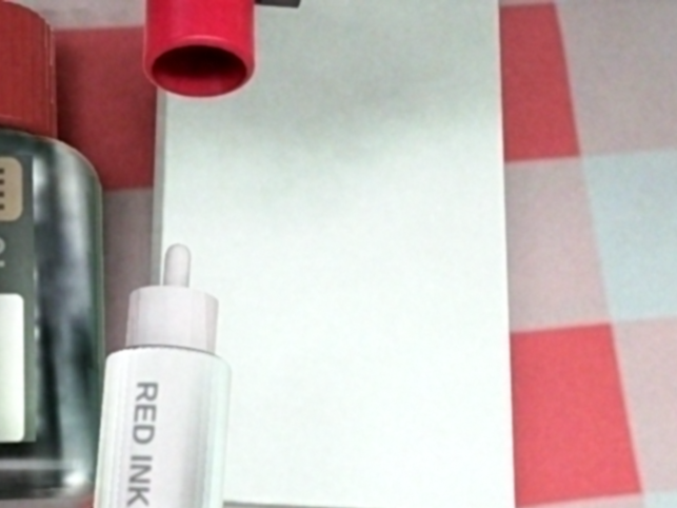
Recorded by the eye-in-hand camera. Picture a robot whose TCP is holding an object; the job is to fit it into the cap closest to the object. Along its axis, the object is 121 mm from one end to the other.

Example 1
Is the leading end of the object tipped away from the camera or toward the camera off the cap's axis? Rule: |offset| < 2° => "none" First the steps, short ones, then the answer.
If it were straight, the object would be seen about 66° from end-on
It's seen about 71° from end-on
Its tail end leans 71 - 66 = 5° away from the camera, so its leading end points toward the camera
=> toward
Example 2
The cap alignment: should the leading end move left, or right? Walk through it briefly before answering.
Leading end at (179, 243), cap at (199, 71)
Gap along the axis ≈ 24.5 mm
Pushed straight in, it lands at (181, 58)
Its miss has a component of 17.9 px left
Scale that way ≈ 8.1 px/mm
Offset = 17.9 / 8.1 = 2.2 mm
=> right
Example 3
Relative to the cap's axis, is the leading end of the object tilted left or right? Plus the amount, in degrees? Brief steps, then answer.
Leading end at (179, 243)
30 mm back along its center line: (159, 493)
If it were straight, that would be at (175, 489)
The difference has a component of 16.6 px left
At about 8.76 px/mm, that's 16.6 / 8.76 = 1.9 mm
Its tail end leans asin(1.9 / 30) = 4° that way, so its leading end points right
=> right, 4°
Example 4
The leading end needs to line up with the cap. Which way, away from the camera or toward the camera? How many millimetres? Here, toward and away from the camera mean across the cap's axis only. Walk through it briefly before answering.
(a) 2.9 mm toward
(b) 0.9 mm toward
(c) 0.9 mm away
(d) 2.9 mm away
Leading end at (179, 243), cap at (199, 71)
Gap along the axis ≈ 24.5 mm
Pushed straight in, it lands at (181, 58)
Its miss has a component of 12.7 px toward the camera
Scale that way ≈ 4.33 px/mm
Offset = 12.7 / 4.33 = 2.9 mm
=> d
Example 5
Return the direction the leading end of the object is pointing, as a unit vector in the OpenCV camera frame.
[0.07, -0.99, 0.16]
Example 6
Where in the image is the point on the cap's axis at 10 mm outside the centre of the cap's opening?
(198, 144)
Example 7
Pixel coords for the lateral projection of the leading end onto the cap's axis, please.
(197, 254)
